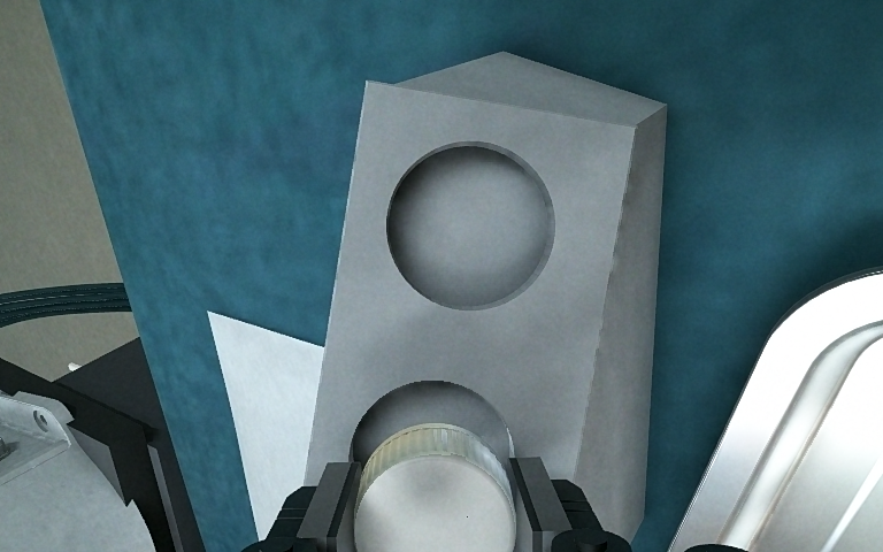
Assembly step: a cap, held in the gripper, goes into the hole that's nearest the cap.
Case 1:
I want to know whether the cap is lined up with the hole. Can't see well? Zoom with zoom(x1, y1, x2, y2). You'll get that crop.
zoom(300, 252, 600, 552)
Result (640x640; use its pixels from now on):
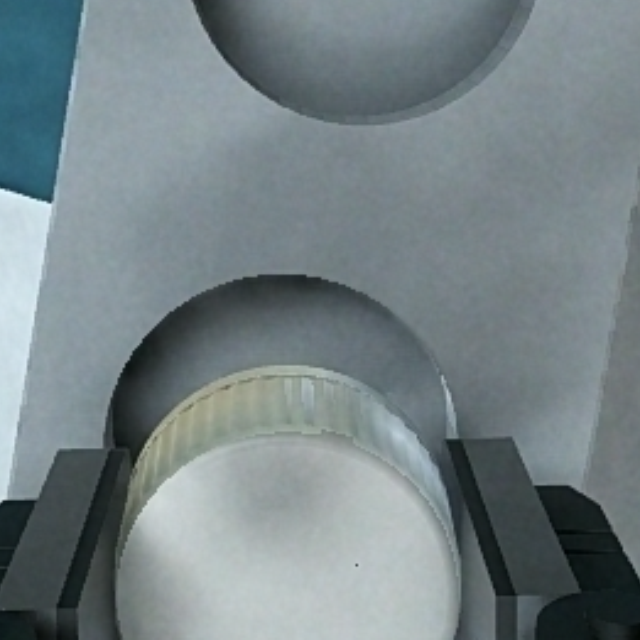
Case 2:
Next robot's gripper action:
Tilt the cap's back end 4° toward the camera, pivoting on its leading end. Shift the cap 3.3 mm toward the camera. Then push it straight in.
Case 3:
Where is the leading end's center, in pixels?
(286, 520)
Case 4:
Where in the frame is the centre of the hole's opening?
(281, 449)
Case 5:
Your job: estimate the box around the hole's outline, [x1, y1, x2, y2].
[103, 274, 457, 622]
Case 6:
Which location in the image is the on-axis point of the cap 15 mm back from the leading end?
(287, 591)
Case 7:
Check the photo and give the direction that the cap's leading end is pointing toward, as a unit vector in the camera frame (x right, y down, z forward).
[-0.02, -0.13, 0.99]
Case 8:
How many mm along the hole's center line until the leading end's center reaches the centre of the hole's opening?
12.3 mm
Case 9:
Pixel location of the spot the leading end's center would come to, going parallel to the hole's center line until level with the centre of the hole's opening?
(285, 478)
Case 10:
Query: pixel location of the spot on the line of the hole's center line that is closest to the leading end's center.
(282, 488)
